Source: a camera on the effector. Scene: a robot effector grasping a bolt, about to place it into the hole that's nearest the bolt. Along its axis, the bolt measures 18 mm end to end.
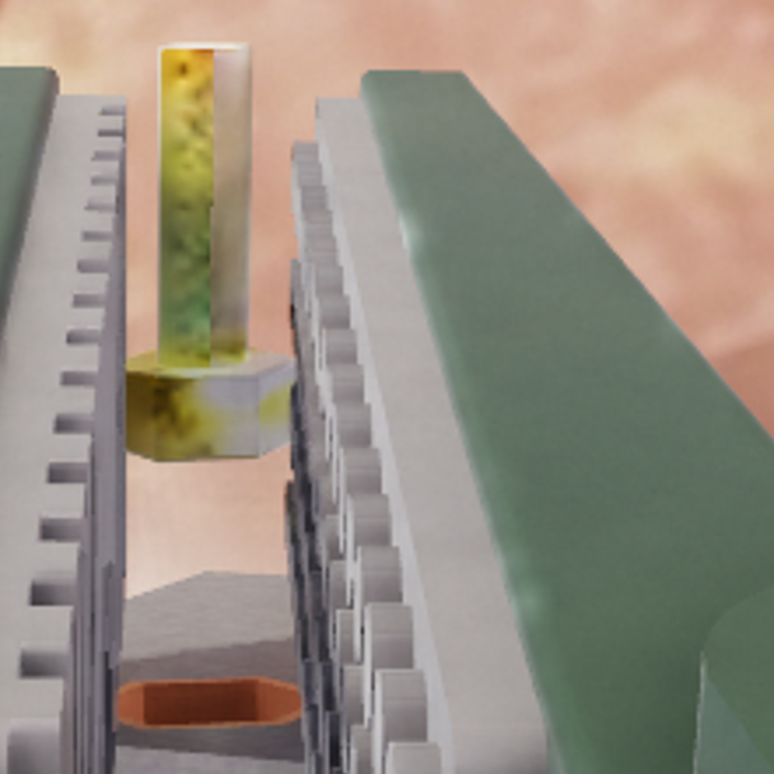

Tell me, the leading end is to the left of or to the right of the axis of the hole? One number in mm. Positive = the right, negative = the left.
+0.3
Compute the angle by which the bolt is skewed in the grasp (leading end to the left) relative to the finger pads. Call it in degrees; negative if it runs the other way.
-3
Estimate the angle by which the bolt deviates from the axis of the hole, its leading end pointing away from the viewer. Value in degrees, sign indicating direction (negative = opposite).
+5
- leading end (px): (203, 445)
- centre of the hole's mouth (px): (205, 702)
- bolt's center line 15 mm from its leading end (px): (190, 106)
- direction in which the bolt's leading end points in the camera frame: [0.03, 0.97, 0.24]
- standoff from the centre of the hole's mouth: 11.5 mm
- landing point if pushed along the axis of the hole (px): (212, 698)
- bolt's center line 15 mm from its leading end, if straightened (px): (190, 104)
